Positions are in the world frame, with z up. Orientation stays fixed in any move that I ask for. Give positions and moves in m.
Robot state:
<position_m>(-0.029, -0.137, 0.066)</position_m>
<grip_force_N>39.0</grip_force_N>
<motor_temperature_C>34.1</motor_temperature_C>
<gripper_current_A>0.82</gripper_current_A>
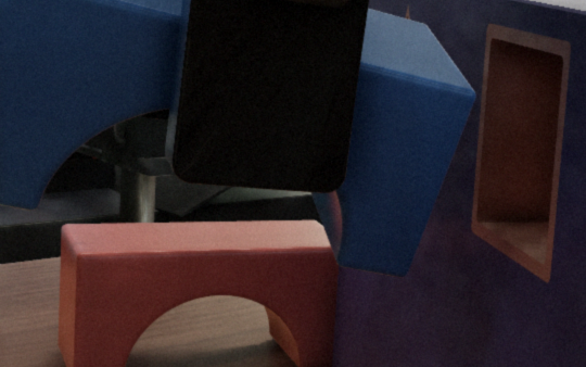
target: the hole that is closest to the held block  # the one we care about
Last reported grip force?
39.0 N
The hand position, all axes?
(-0.029, -0.137, 0.066)
